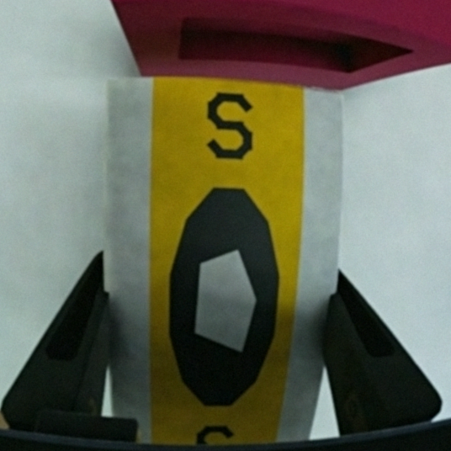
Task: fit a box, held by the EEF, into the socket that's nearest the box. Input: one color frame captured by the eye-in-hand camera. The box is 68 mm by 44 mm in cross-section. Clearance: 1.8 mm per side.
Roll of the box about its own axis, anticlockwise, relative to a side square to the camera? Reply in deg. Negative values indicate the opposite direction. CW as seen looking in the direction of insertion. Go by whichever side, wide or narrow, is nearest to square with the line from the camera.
-6

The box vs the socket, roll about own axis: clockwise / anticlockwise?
anticlockwise

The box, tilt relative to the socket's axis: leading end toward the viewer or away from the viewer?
away

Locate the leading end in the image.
[221, 99]

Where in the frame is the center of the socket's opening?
[287, 48]

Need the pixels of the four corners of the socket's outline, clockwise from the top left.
[182, 17], [416, 51], [349, 73], [178, 59]

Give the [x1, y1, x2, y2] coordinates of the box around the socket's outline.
[178, 17, 416, 73]

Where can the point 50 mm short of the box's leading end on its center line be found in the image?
[218, 247]

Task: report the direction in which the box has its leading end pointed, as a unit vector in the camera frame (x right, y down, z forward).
[0.02, -0.98, -0.21]

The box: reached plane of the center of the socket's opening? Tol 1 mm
no

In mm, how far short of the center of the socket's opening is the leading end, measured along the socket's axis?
19.2 mm

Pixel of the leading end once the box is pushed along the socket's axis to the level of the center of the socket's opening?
[220, 45]

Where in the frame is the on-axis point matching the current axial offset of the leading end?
[288, 101]
